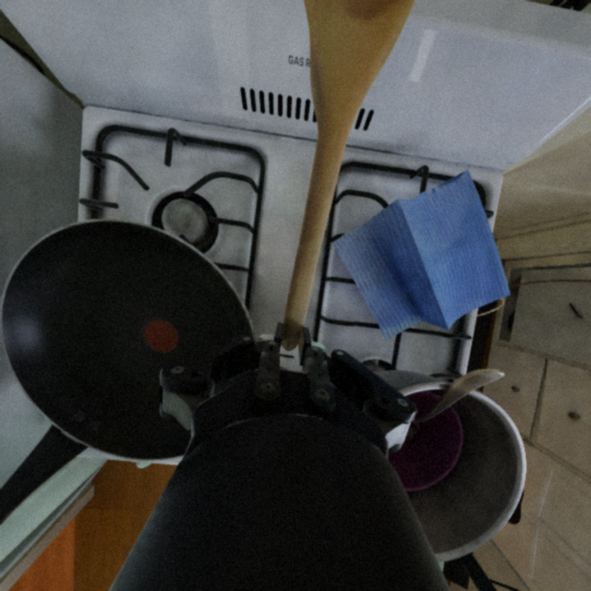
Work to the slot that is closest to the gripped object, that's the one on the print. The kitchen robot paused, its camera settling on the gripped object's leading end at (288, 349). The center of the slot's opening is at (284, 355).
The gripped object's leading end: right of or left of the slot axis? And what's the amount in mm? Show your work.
Leading end at (288, 349), slot at (284, 355)
Gap along the axis ≈ 8.5 mm
Pushed straight in, it lands at (286, 356)
Its miss has a component of 2.3 px right
Scale that way ≈ 0.94 px/mm
Offset = 2.3 / 0.94 = 2.4 mm
So: Right, 2.4 mm
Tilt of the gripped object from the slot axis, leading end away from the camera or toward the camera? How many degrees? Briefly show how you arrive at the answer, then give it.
If it were straight, the gripped object would be seen about 70° from end-on
It's seen about 49° from end-on
Its tail end leans 70 - 49 = 21° toward the camera, so its leading end points away from the camera
So: Away, 21°
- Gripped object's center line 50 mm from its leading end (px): (296, 308)
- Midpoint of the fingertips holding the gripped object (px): (291, 333)
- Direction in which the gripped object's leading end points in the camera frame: [-0.17, 0.90, 0.41]
